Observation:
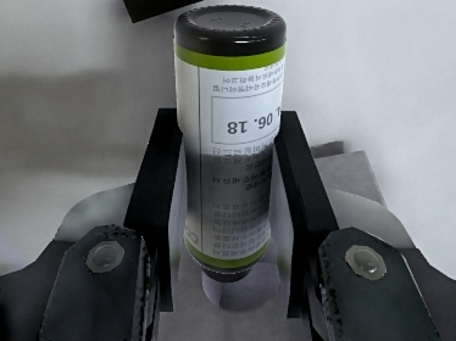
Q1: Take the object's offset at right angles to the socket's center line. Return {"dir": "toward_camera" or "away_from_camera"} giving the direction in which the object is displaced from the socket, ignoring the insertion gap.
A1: {"dir": "away_from_camera"}
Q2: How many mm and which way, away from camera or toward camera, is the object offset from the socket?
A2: 1.2 mm away from the camera.
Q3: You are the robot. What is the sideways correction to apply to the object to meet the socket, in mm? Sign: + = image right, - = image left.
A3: +2.9 mm
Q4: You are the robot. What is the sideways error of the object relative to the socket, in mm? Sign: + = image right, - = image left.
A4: -2.9 mm
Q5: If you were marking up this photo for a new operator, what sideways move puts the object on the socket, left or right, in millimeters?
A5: Right, 2.9 mm
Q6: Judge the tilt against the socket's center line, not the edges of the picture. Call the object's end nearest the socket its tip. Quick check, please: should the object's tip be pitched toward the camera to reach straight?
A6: Yes
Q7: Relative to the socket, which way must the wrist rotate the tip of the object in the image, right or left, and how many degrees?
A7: Right, 18 degrees
